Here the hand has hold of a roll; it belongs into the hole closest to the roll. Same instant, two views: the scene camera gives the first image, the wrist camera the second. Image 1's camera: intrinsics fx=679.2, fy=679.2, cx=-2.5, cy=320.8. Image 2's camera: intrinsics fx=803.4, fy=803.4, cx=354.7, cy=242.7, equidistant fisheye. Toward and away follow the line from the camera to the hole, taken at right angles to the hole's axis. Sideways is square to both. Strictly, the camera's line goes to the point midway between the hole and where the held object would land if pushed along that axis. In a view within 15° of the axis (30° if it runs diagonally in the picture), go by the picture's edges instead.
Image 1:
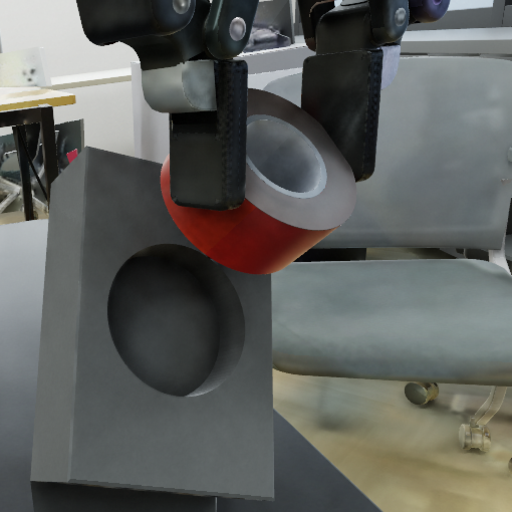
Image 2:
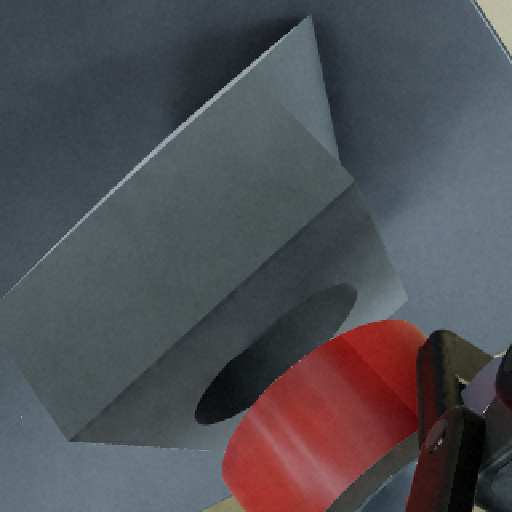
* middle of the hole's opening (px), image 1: (178, 318)
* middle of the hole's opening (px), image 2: (278, 356)
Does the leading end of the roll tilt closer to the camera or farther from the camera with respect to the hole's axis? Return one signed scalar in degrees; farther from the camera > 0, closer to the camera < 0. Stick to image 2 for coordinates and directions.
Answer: 15.1
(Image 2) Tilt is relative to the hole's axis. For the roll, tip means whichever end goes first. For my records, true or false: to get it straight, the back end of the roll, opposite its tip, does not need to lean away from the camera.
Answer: False
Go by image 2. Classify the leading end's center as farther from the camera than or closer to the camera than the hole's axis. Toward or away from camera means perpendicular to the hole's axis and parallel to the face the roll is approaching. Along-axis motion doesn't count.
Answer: closer
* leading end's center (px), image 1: (231, 205)
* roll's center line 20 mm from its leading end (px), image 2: (387, 482)
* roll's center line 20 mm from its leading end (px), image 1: (272, 165)
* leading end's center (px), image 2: (327, 413)
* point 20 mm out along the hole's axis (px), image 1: (213, 305)
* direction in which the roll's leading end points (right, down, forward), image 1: [-0.32, 0.45, 0.84]
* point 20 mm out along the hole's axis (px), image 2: (329, 415)
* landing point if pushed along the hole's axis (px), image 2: (253, 327)
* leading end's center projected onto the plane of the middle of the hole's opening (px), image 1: (188, 230)
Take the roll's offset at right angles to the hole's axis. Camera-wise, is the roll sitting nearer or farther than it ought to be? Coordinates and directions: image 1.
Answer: farther
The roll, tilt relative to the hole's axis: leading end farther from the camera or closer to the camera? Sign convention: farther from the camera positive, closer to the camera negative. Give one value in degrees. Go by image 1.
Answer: -8.9
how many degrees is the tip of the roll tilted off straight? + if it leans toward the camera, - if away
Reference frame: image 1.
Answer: +8.9°
